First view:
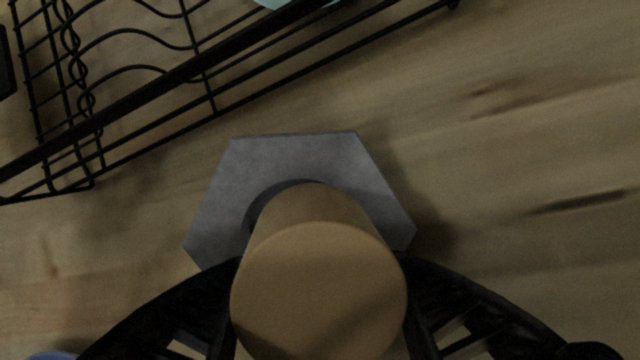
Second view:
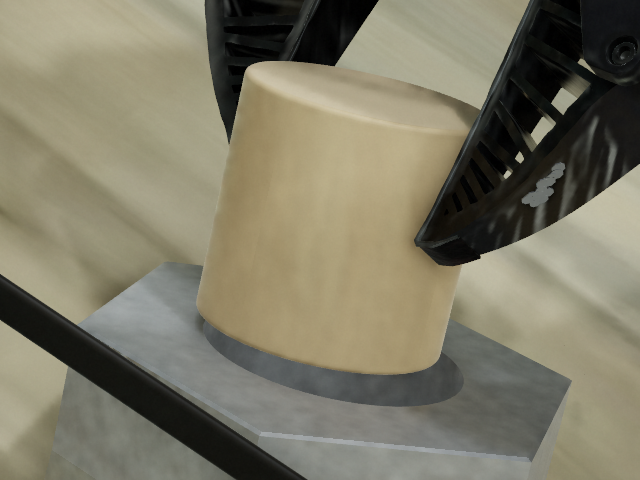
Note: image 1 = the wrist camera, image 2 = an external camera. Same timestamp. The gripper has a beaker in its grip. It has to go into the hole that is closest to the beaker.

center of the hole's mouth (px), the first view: [300, 237]
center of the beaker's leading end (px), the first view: [312, 238]
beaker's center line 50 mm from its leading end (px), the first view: [319, 295]
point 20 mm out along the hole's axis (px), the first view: [300, 253]
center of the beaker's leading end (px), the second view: [317, 329]
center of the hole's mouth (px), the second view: [333, 351]
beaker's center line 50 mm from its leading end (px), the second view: [364, 123]
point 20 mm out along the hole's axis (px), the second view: [352, 271]
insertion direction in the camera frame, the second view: [-0.21, 0.94, 0.28]
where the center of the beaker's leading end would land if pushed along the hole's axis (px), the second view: [314, 342]
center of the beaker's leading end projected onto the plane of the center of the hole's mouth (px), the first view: [312, 236]
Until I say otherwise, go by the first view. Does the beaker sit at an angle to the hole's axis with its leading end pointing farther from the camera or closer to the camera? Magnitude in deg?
closer, 2 degrees
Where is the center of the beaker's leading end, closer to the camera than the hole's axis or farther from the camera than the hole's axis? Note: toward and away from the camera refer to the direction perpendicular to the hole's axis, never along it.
closer
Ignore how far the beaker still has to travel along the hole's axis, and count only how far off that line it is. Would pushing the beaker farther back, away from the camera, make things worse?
No
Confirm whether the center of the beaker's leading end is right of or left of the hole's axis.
right
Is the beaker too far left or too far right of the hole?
right
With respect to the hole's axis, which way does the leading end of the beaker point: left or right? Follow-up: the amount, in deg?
left, 1 degree
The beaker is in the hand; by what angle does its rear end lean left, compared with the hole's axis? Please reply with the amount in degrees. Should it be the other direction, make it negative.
-1
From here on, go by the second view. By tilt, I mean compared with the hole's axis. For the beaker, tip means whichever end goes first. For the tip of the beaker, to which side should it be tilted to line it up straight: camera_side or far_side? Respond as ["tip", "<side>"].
["tip", "far_side"]
